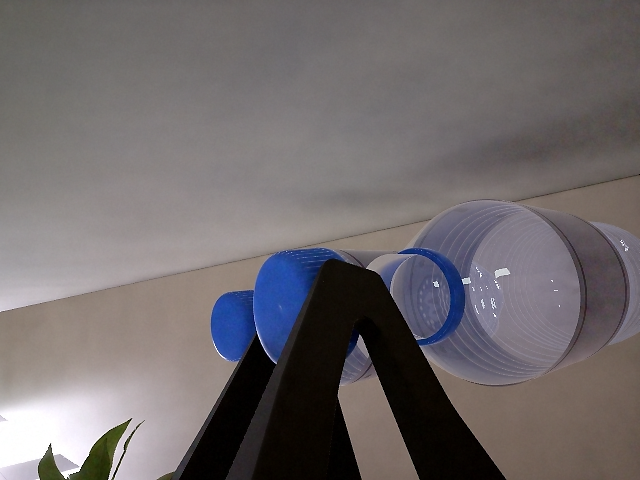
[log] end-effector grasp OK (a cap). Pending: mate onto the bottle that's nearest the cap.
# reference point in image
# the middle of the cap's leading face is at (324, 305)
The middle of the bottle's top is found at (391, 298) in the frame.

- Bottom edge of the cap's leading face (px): (330, 364)
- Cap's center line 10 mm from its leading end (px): (290, 309)
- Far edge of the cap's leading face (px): (293, 307)
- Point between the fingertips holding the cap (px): (318, 293)
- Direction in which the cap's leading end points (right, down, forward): [0.81, -0.02, 0.58]
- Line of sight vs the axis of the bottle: 38.4°
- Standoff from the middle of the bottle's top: 25.1 mm
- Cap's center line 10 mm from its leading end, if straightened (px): (293, 308)
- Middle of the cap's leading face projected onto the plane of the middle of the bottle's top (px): (386, 300)

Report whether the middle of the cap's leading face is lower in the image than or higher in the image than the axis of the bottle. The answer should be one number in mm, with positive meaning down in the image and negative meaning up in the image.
+0.5

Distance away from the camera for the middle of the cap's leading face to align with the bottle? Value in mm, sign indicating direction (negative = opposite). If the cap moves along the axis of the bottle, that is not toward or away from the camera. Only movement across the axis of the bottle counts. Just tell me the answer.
-1.7

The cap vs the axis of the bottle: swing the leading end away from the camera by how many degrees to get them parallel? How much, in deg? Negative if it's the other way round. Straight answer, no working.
+7.7

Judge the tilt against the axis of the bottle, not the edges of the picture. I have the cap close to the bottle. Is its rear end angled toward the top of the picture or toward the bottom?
Bottom

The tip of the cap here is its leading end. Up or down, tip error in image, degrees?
Up 2.0°
